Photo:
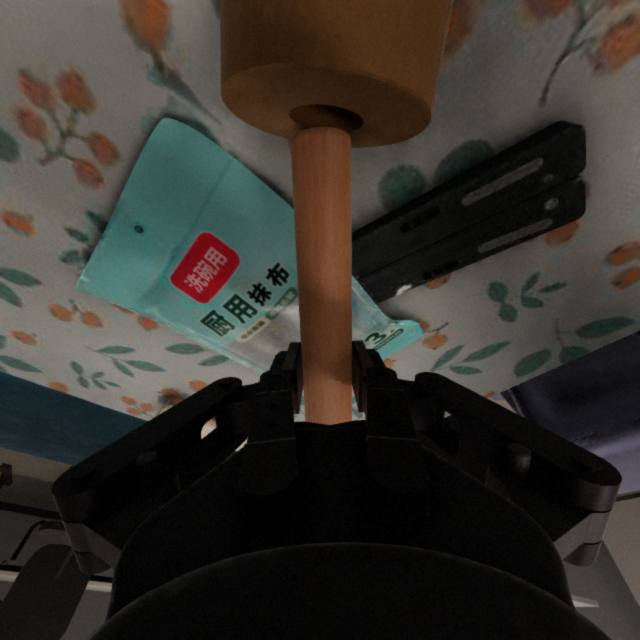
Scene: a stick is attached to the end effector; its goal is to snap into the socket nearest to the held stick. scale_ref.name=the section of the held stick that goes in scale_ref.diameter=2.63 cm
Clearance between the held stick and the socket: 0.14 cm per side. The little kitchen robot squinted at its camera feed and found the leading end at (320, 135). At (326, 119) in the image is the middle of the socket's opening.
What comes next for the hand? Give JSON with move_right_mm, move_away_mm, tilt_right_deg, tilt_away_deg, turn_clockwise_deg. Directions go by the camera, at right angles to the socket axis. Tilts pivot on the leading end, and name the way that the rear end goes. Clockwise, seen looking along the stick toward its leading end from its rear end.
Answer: {"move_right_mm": 1.9, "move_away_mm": -10.0, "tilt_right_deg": -8, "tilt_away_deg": 1, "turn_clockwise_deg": 0}
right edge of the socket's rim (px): (363, 124)
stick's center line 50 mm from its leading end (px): (323, 254)
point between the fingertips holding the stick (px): (327, 362)
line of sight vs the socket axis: 73°
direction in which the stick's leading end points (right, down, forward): [-0.03, -0.95, -0.30]
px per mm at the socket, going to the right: 2.6
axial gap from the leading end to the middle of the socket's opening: 2.9 mm
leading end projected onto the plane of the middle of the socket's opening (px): (321, 127)
